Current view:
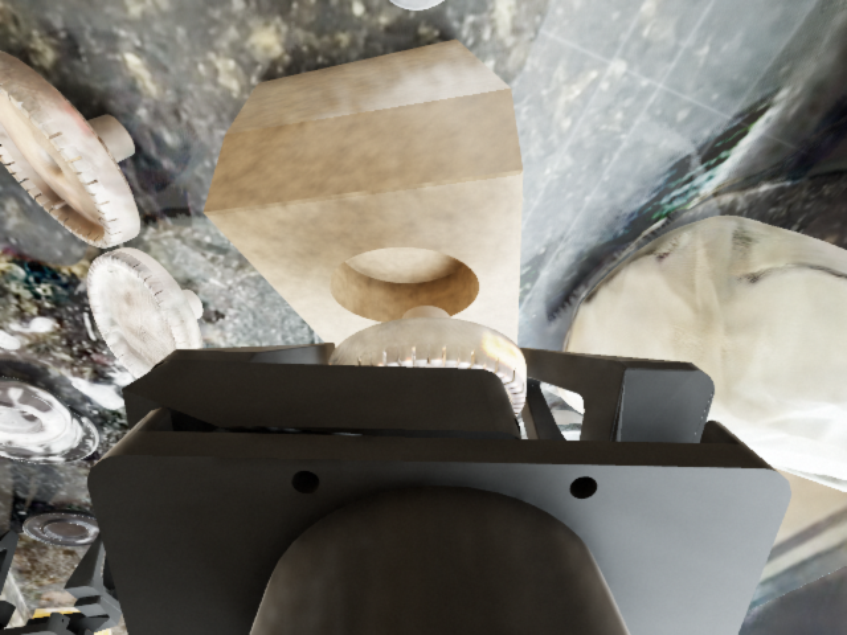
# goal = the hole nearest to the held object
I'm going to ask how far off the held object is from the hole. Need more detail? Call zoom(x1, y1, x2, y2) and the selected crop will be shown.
zoom(260, 190, 560, 490)
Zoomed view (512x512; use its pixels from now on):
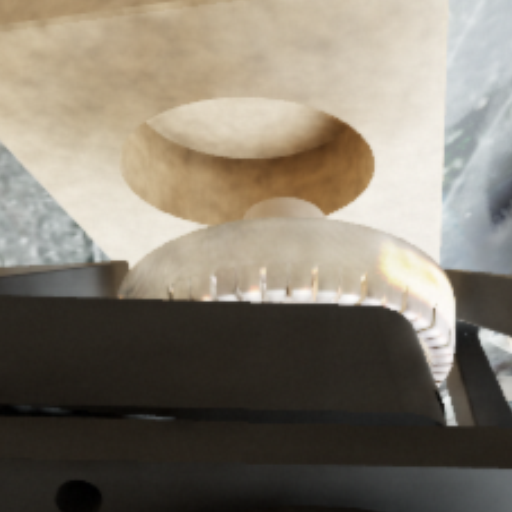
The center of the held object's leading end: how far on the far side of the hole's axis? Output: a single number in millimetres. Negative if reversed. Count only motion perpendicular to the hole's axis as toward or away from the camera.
-1.2
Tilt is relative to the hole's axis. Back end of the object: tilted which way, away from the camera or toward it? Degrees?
Toward the camera, 9.1°
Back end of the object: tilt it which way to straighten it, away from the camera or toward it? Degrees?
Away from the camera, 9.1°
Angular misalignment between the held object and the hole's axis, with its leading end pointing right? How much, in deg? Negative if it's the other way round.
-0.1
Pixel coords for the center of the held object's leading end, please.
(283, 221)
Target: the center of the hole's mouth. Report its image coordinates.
(247, 173)
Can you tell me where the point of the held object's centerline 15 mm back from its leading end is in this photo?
(284, 277)
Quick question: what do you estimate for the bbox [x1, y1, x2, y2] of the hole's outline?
[119, 98, 375, 228]
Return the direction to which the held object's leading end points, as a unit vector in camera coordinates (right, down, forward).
[-0.01, -0.81, 0.59]
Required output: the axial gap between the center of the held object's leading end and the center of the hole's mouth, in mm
13.4
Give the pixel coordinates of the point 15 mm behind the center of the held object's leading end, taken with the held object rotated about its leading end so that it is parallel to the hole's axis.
(284, 281)
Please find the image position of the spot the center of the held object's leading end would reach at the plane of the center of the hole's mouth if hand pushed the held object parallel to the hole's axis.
(283, 170)
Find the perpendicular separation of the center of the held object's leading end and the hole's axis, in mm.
8.6
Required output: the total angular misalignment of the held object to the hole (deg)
9.1
